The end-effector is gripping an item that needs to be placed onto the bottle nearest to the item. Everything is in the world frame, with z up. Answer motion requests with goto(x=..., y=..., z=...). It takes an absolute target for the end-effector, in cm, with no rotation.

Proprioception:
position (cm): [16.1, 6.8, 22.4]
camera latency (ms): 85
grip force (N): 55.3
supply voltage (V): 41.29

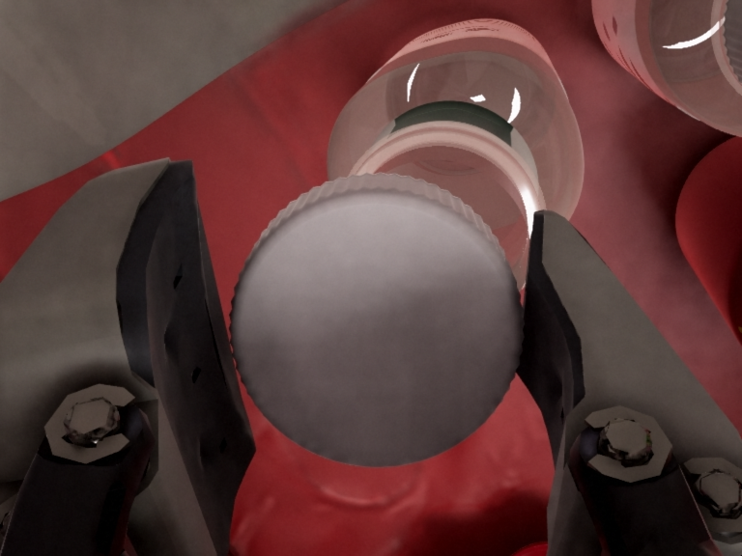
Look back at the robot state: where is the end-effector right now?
[16.1, 6.8, 22.4]
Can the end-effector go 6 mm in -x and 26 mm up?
goto(x=15.5, y=6.8, z=25.0)
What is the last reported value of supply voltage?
41.29 V
